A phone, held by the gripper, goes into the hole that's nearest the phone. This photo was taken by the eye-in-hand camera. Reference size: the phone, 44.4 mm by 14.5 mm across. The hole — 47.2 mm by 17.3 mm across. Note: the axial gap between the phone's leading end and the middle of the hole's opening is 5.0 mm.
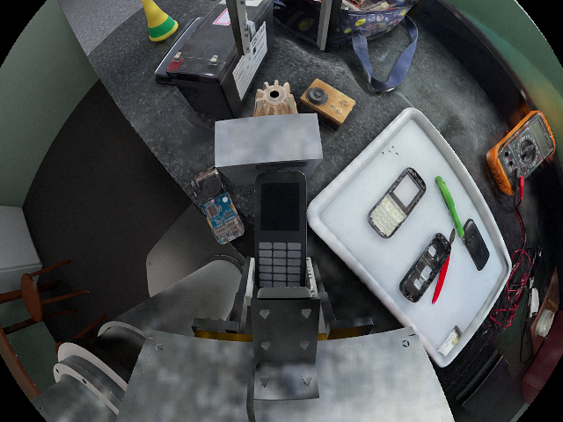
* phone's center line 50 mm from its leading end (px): (280, 230)
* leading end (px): (281, 172)
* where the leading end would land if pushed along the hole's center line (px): (280, 166)

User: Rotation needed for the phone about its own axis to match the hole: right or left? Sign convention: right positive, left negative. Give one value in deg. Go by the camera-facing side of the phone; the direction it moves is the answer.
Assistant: +8.2
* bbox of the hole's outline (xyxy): [252, 161, 309, 170]
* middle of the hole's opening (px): (281, 165)

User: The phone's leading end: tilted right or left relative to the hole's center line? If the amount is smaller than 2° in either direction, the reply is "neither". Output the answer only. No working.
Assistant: right
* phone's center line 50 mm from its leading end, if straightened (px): (285, 230)
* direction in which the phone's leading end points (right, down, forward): [0.01, -1.00, 0.05]
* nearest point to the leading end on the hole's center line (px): (281, 171)

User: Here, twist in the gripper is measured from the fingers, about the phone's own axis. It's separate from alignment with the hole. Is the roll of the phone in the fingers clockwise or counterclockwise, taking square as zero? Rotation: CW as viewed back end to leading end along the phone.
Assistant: counterclockwise

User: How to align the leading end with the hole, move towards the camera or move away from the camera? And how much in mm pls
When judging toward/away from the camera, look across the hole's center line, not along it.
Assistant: Unclear from this view: somewhere between 9.0 mm towards and 5.0 mm away. I'd look again from closer, or from another side.
